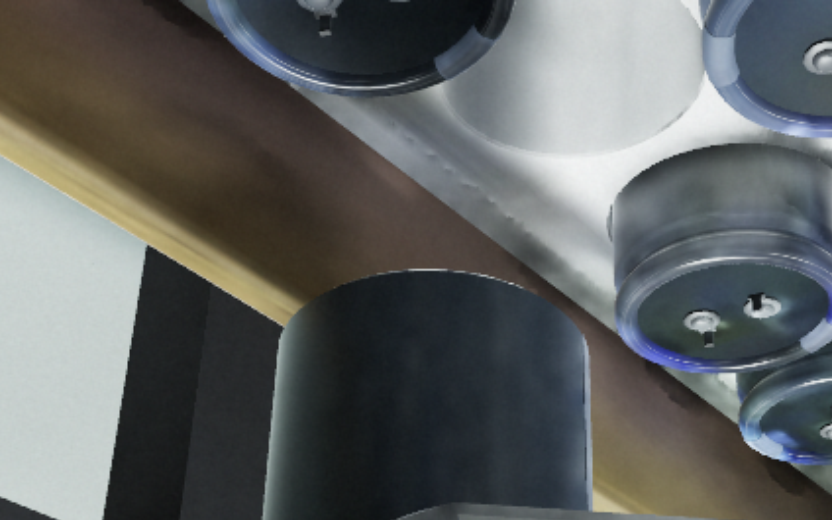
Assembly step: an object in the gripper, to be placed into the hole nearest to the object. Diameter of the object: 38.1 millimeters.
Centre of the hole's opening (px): x=570, y=71
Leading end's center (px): x=433, y=353
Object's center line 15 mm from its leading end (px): x=429, y=460
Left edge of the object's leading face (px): x=280, y=353
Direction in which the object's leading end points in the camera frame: [0.04, -0.89, 0.46]
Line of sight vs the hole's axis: 48.2°
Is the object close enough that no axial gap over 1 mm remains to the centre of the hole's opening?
No
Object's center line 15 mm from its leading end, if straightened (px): x=427, y=462
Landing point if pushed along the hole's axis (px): x=449, y=16
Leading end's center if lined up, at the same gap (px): x=570, y=400
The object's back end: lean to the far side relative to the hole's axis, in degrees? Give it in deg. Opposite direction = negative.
-1.5
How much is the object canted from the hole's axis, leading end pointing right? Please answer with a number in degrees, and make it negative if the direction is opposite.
-0.9
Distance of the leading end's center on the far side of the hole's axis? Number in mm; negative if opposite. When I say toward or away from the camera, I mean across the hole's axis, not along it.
-11
